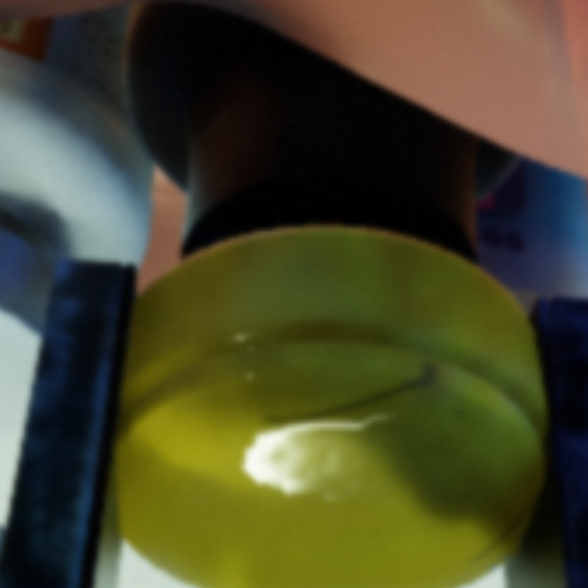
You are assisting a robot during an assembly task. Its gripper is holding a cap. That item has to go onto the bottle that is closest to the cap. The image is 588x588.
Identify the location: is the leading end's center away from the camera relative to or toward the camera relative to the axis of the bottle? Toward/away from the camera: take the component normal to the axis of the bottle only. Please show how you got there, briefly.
Leading end at (325, 374), bottle at (328, 273)
Gap along the axis ≈ 17.3 mm
Pushed straight on, it lands at (329, 232)
Its miss has a component of 40.8 px toward the camera
Scale that way ≈ 5.97 px/mm
Offset = 40.8 / 5.97 = 6.8 mm
=> toward

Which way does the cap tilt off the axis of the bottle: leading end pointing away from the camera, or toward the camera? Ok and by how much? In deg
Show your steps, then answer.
Leading end at (325, 374)
10 mm back along its center line: (324, 462)
If it were straight, that would be at (322, 467)
The difference has a component of 4.7 px toward the camera
At about 5.57 px/mm, that's 4.7 / 5.57 = 0.8 mm
Its rear end leans asin(0.8 / 10) = 5° that way, so its leading end points away from the camera
=> away, 5 degrees

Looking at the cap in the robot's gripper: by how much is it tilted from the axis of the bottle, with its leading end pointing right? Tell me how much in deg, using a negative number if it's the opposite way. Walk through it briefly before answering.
Leading end at (325, 374)
10 mm back along its center line: (324, 462)
If it were straight, that would be at (322, 467)
The difference has a component of 1.8 px right
At about 11.15 px/mm, that's 1.8 / 11.15 = 0.2 mm
Its rear end leans asin(0.2 / 10) = 1° that way, so its leading end points left
=> -1

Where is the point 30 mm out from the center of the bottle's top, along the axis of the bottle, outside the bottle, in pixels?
(320, 530)

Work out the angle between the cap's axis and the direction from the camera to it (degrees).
52 degrees

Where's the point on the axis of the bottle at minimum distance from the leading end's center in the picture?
(323, 412)
